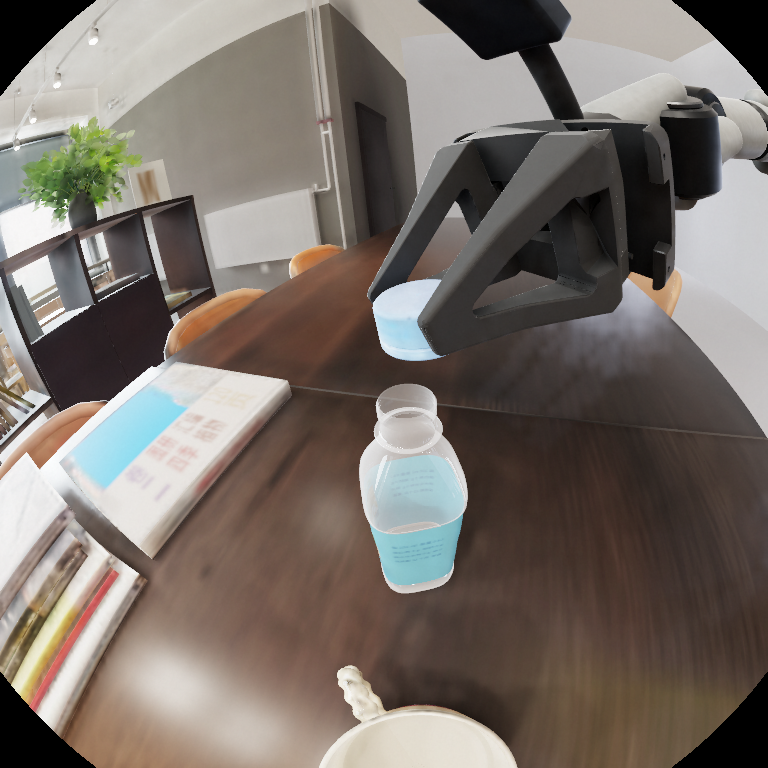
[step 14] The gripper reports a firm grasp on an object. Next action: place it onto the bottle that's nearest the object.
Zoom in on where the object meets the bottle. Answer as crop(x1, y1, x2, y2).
crop(310, 210, 570, 470)
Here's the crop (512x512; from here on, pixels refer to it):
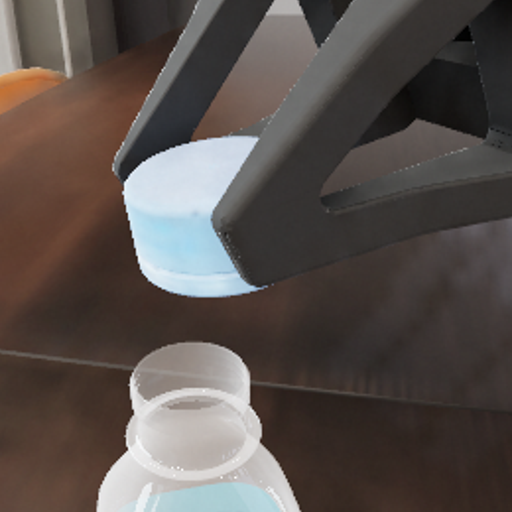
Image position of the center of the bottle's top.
x=189, y=376
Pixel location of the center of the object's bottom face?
x=226, y=249
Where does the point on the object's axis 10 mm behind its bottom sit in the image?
x=217, y=197
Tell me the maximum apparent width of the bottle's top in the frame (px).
120 px
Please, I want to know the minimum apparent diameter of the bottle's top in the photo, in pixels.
72 px
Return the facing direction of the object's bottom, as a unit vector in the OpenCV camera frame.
[0.20, 0.78, 0.59]
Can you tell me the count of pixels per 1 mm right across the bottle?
4.5
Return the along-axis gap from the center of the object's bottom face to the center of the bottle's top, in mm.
36.9 mm
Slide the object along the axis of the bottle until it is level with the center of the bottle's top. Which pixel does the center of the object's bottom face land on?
x=231, y=411
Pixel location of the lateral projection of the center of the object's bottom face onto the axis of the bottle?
x=177, y=222
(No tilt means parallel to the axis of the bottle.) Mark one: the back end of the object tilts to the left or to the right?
left
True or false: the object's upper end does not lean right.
true
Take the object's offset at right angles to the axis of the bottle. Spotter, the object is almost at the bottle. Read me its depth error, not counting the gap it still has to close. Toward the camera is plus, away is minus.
+13.1 mm
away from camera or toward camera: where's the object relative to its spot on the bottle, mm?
toward camera, 13.1 mm
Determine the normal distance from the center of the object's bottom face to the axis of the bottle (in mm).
15.7 mm
